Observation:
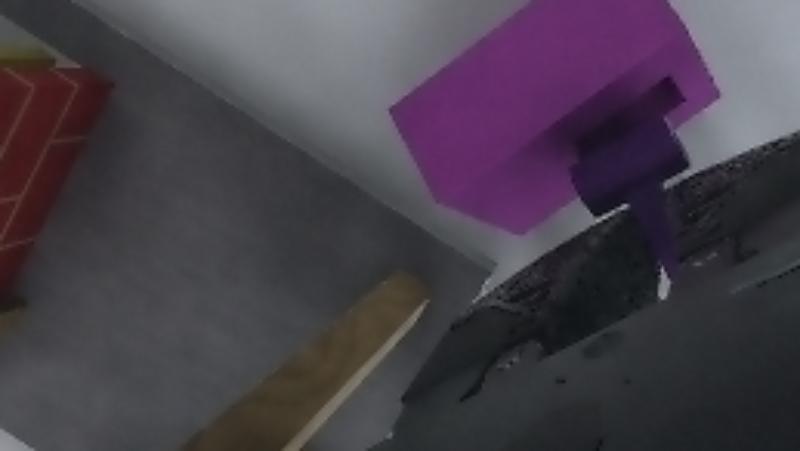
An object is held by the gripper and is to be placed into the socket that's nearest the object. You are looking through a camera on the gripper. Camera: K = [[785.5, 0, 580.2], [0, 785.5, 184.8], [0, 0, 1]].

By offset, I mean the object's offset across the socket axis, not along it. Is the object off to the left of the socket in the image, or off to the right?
It's off to the left.
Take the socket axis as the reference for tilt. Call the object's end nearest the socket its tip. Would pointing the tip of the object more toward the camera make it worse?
Yes
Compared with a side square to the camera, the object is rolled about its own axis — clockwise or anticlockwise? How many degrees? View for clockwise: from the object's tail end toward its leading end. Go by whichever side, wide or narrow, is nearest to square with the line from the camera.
8.1 degrees anticlockwise
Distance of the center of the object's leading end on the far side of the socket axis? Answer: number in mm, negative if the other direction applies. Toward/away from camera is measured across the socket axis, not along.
-6.7
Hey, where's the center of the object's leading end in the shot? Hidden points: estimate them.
(616, 141)
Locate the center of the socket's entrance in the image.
(627, 124)
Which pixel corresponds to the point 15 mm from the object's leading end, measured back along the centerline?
(649, 200)
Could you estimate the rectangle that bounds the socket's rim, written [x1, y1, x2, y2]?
[563, 74, 686, 168]
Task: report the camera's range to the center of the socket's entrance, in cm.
18.3 cm
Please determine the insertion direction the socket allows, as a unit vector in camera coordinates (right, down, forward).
[-0.48, -0.79, 0.37]
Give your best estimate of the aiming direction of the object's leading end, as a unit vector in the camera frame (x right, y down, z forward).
[-0.48, -0.87, 0.06]
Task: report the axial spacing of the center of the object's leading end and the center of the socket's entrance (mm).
4.9
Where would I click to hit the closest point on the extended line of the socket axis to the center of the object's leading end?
(638, 140)
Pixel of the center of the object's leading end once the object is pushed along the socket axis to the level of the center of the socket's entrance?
(605, 124)
